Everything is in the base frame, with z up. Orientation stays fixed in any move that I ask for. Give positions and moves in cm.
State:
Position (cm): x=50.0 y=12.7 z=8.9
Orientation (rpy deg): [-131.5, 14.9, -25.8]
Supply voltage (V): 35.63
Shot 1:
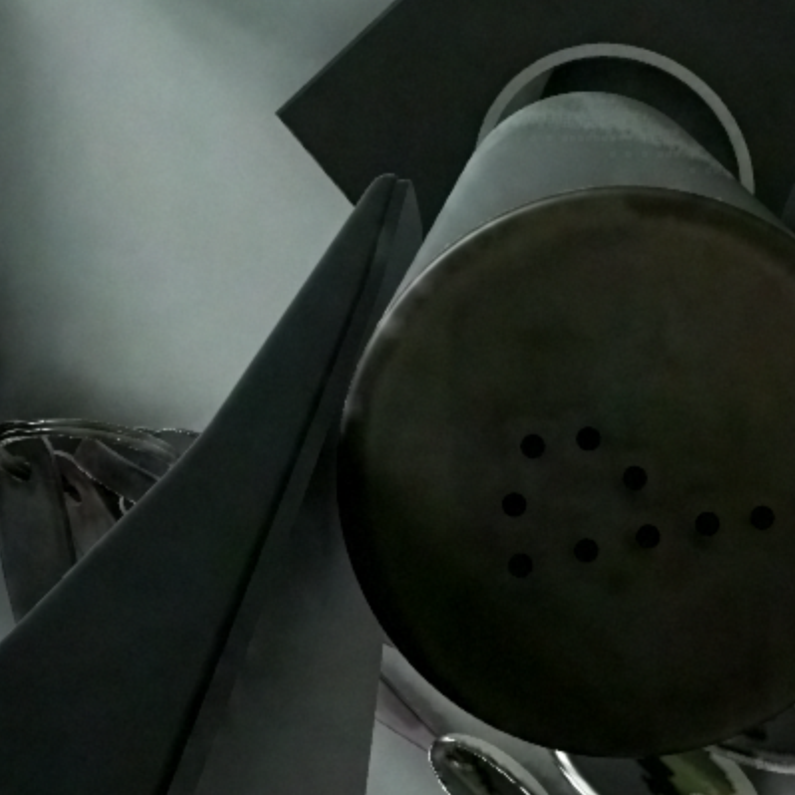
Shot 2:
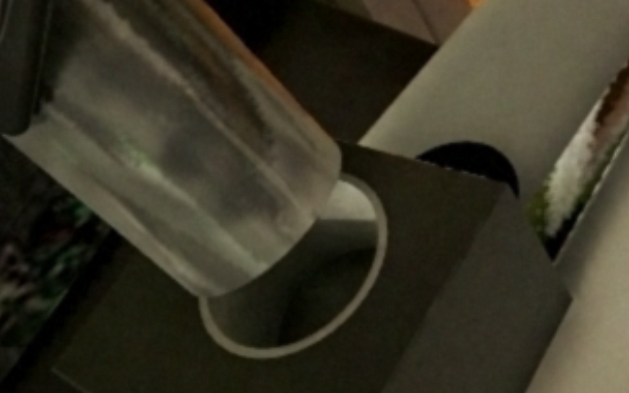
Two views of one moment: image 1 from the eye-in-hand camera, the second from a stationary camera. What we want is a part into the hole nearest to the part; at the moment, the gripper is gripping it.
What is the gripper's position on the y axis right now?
12.7
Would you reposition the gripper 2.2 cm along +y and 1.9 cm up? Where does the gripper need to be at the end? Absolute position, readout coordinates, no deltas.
x=50.0 y=14.9 z=10.8
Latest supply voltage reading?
35.63 V
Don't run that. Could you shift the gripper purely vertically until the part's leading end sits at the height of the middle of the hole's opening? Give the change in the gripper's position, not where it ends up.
x=0.0 y=0.0 z=-1.2
